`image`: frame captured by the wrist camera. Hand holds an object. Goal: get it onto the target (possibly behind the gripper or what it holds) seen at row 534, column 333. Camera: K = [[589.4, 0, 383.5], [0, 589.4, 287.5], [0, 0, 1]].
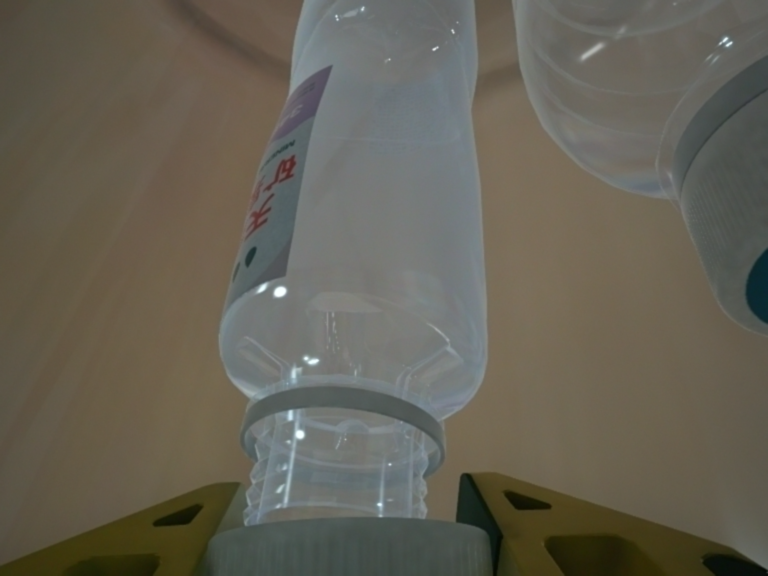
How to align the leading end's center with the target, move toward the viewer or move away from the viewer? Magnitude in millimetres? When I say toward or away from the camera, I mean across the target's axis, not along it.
16.8 mm away
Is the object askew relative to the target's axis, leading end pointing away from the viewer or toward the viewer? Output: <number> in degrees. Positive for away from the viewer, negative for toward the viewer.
-7
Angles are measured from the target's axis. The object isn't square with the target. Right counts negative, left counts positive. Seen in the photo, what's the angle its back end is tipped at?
-6°
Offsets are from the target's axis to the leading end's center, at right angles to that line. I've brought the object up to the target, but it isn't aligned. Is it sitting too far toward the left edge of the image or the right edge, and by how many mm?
The right edge, 2.5 mm
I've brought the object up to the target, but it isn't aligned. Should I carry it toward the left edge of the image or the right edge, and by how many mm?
The left edge, 2.5 mm
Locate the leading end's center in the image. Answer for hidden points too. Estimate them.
[350, 542]
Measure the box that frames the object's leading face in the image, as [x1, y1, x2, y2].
[209, 516, 489, 559]
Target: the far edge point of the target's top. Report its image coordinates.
[331, 559]
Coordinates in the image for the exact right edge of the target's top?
[426, 542]
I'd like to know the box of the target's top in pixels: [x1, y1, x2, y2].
[239, 502, 426, 560]
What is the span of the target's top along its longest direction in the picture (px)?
187
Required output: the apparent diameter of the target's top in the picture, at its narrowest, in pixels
55
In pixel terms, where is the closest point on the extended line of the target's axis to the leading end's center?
[329, 572]
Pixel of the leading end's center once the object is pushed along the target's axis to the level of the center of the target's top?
[354, 499]
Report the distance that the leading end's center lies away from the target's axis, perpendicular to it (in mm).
17.0
